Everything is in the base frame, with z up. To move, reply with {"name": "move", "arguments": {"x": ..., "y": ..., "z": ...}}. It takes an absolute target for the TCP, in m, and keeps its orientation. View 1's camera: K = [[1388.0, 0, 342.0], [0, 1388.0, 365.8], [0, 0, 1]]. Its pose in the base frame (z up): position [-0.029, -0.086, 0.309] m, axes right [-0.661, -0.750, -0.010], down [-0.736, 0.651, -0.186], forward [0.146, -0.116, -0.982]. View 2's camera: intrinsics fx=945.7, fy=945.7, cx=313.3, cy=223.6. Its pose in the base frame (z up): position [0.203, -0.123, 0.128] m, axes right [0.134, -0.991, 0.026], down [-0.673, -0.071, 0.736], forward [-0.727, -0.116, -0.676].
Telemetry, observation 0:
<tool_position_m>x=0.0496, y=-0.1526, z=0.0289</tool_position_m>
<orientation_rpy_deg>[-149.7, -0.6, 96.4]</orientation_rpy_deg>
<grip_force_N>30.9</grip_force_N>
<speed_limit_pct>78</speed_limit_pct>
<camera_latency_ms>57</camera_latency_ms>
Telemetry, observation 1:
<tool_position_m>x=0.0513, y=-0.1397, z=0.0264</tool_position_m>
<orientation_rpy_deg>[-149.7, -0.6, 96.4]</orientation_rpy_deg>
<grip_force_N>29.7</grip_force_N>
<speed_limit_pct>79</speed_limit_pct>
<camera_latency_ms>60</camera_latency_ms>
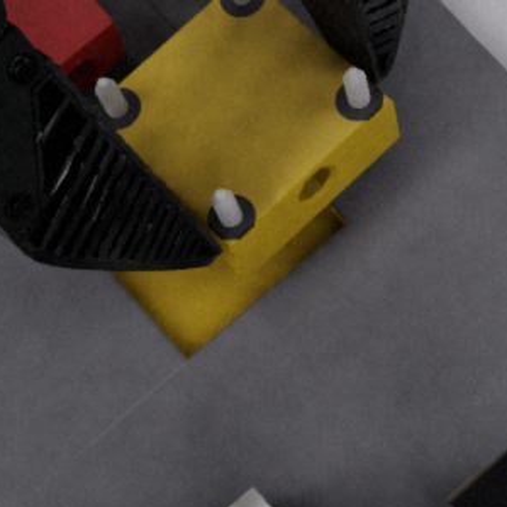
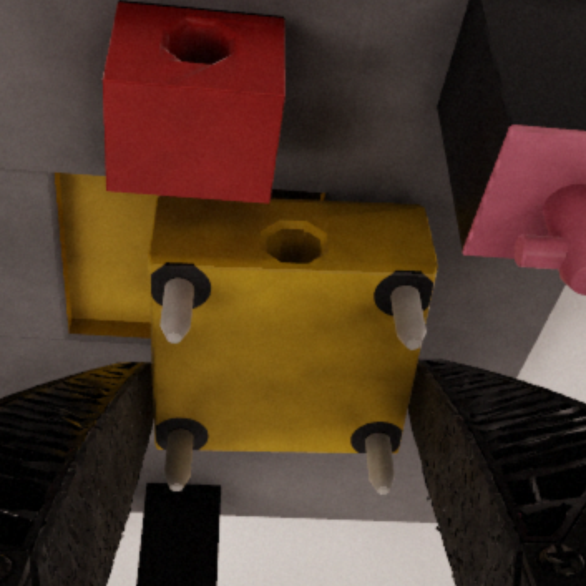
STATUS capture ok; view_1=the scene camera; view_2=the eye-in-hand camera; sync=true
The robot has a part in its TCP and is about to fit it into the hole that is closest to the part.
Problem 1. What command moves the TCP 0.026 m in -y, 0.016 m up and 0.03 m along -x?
{"name": "move", "arguments": {"x": 0.0213, "y": -0.1657, "z": 0.0424}}
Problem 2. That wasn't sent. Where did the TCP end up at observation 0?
x=0.0496, y=-0.1526, z=0.0289
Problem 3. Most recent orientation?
[-149.7, -0.6, 96.4]
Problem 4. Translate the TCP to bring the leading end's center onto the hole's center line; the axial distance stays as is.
{"name": "move", "arguments": {"x": 0.0492, "y": -0.1213, "z": 0.0264}}
